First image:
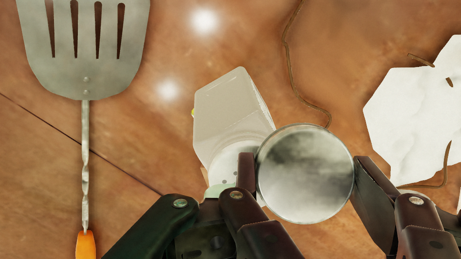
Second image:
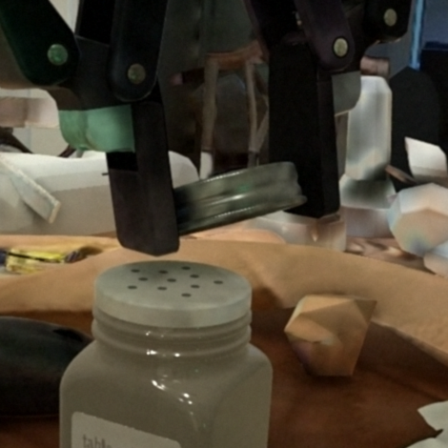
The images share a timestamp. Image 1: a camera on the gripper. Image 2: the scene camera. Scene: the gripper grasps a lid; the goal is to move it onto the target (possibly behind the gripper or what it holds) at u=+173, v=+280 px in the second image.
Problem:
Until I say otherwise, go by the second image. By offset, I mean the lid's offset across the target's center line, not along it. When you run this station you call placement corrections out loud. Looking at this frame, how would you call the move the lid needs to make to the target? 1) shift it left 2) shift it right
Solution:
1
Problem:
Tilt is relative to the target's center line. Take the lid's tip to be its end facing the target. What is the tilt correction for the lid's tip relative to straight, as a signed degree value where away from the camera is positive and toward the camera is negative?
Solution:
+16°
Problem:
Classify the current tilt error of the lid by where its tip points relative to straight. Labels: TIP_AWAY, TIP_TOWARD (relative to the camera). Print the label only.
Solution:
TIP_TOWARD
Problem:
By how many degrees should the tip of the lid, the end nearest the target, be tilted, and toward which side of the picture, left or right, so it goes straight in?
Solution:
17° to the left
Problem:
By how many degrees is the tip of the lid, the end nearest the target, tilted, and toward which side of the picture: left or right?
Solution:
17° to the right
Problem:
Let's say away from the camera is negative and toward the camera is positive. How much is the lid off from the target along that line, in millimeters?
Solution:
-22 mm
